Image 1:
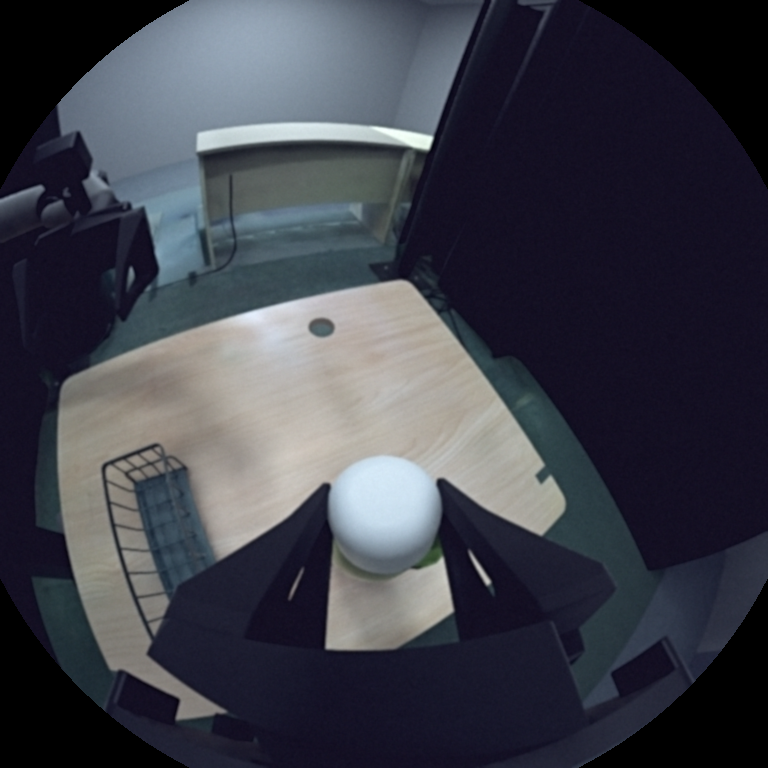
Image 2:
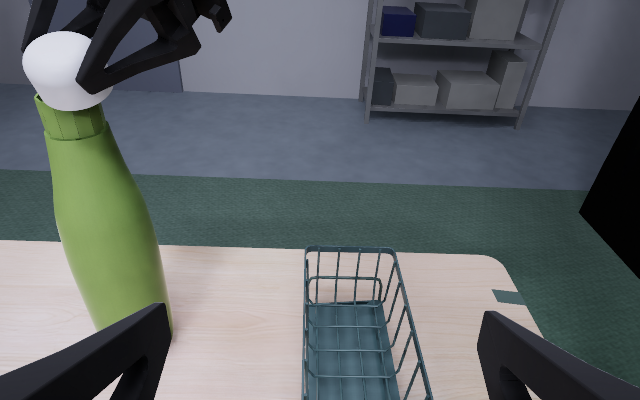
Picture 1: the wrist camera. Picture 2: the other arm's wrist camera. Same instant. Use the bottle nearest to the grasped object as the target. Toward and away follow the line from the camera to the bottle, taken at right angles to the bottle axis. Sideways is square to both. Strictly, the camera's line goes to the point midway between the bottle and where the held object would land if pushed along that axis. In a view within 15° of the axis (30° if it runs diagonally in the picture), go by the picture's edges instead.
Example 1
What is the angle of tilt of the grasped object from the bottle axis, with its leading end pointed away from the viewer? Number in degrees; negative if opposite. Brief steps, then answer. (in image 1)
Leading end at (384, 526)
30 mm back along its center line: (384, 491)
If it were straight, that would be at (405, 518)
The difference has a component of 8.9 px toward the viewer
At about 2.81 px/mm, that's 8.9 / 2.81 = 3.2 mm
Its rear end leans asin(3.2 / 30) = 6° that way, so its leading end points away from the viewer
Answer: +6
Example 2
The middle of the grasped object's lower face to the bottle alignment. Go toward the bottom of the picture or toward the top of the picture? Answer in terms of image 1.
down
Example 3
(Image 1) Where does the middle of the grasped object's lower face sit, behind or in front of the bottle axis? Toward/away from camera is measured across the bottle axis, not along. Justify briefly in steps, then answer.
Image 1: leading end at (384, 526), bottle at (416, 530)
Image 2: leading end at (77, 86), bottle at (66, 93)
Let g be the gap along the axis, d the offset away from image 1's camera, and s the offset downward in image 1
s ≈ -6.2 mm
In image 1 it looks -12.5 mm out along the axis: 0.33 g + 0.94 d + 0.06 s = -12.5
In image 2 it looks 3.2 mm out along the axis: 0.95 g + 0.21 d + 0.22 s = 3.2
Solving: g = 8.3 mm, d = -15.8 mm
Answer: in front
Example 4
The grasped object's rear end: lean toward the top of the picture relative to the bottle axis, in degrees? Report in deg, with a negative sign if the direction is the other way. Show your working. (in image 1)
Leading end at (384, 526)
30 mm back along its center line: (384, 491)
If it were straight, that would be at (405, 518)
The difference has a component of 31.7 px toward the top of the picture
At about 2.85 px/mm, that's 31.7 / 2.85 = 11.1 mm
Its rear end leans asin(11.1 / 30) = 22° that way, so its leading end points toward the bottom of the picture
Answer: +22
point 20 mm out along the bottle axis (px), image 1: (432, 526)
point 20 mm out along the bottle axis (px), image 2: (57, 63)
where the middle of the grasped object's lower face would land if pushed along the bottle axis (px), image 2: (81, 99)
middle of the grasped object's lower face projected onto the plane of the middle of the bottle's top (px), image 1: (380, 528)
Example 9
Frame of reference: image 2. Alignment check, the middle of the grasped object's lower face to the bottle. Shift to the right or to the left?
left
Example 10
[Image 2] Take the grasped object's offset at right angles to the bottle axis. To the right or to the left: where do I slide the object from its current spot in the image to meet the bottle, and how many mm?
To the left, 7.5 mm
